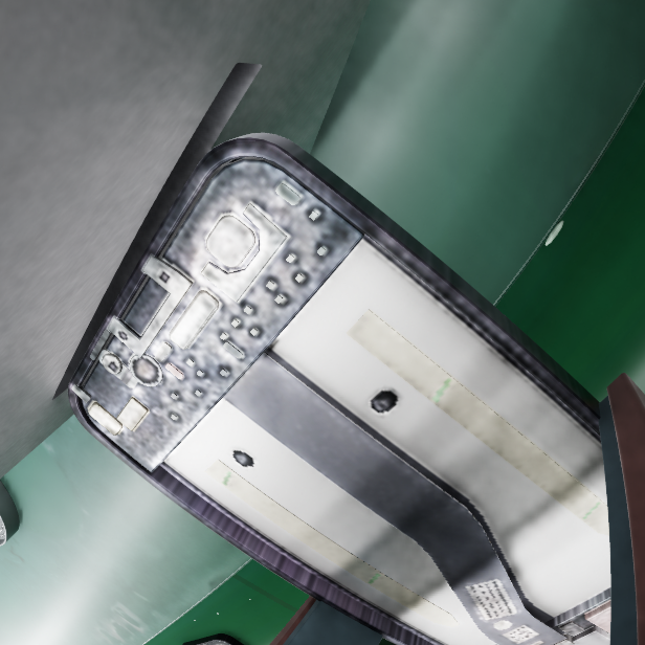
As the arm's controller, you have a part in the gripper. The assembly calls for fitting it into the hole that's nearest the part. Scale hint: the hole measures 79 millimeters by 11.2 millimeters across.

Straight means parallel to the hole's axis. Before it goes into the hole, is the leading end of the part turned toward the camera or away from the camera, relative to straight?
toward

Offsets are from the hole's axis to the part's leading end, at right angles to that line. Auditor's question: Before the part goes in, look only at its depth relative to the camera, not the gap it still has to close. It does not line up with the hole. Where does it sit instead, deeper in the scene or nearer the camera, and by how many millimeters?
Deeper in the scene, 3 mm

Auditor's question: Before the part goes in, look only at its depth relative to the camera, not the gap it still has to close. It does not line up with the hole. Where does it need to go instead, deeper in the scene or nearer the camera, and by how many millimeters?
Nearer the camera, 3 mm

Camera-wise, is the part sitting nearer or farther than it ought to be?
farther

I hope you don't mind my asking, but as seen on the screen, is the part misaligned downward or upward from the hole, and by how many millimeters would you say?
Downward, 3 mm
